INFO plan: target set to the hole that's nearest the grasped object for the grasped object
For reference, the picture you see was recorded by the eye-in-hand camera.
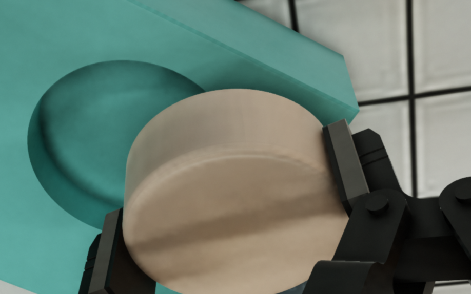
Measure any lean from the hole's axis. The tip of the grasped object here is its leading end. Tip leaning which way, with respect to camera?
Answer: Toward the camera.
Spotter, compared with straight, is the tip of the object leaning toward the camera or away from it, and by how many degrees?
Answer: Toward the camera, 8°
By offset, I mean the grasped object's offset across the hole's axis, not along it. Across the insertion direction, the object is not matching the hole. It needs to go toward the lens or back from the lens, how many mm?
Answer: Back from the lens, 4.4 mm.
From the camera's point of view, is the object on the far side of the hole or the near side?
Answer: The near side
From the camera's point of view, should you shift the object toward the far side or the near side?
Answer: The far side
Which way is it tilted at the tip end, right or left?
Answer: left
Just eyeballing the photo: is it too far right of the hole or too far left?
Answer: It's too far right.
